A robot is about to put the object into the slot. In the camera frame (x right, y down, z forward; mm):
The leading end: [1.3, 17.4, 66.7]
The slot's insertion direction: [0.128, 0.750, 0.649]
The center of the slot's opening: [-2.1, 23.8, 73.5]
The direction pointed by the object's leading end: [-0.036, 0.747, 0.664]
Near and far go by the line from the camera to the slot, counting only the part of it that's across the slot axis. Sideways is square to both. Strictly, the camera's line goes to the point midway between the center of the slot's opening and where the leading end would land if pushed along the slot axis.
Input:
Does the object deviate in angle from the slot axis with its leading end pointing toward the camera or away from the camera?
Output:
away
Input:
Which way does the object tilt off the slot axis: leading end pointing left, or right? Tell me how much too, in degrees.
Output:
9° left
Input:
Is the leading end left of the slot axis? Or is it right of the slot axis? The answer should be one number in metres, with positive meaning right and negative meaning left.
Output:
+0.0043
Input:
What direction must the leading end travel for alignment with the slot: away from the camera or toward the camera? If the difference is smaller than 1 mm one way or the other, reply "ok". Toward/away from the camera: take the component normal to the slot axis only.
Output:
away
